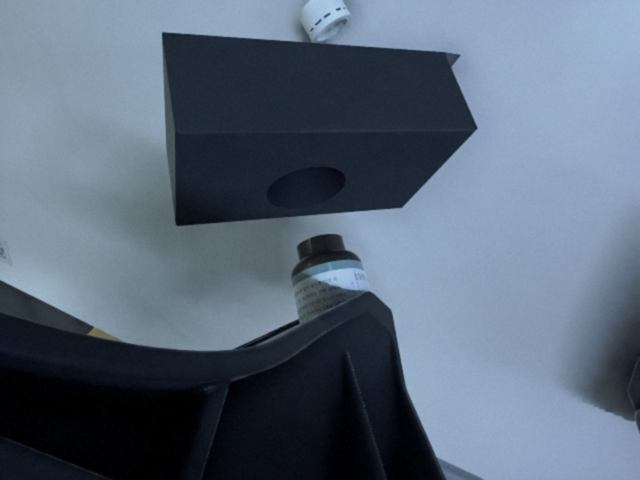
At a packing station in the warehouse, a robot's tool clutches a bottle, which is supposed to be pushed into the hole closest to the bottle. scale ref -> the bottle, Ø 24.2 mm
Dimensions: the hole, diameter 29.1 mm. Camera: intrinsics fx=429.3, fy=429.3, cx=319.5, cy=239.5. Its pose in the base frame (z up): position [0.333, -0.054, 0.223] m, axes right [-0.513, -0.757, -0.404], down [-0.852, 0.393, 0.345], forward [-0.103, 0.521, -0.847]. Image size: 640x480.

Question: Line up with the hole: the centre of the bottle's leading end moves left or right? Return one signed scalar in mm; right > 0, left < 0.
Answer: 0

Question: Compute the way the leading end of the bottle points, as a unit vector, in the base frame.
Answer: [0.85, 0.00, -0.53]

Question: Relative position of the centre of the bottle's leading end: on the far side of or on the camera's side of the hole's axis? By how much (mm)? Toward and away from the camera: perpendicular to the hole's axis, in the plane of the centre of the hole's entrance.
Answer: camera's side, 2 mm

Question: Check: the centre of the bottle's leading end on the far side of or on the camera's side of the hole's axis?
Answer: camera's side

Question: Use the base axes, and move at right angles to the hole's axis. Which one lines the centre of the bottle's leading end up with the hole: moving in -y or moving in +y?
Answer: +y

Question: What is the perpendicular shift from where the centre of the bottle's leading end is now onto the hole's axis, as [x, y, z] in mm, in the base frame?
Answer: [-0.9, 1.0, -1.4]
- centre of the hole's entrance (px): (306, 189)
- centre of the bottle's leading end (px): (319, 244)
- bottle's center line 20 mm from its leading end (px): (333, 301)
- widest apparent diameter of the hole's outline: 81 px
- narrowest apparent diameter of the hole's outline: 38 px
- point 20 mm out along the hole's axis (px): (319, 239)
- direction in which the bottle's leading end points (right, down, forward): [-0.22, -0.91, 0.36]
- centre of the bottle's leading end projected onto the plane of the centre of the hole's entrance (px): (305, 186)
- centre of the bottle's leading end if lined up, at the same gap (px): (320, 246)
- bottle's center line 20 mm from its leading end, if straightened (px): (334, 301)
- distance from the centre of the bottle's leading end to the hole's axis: 2 mm
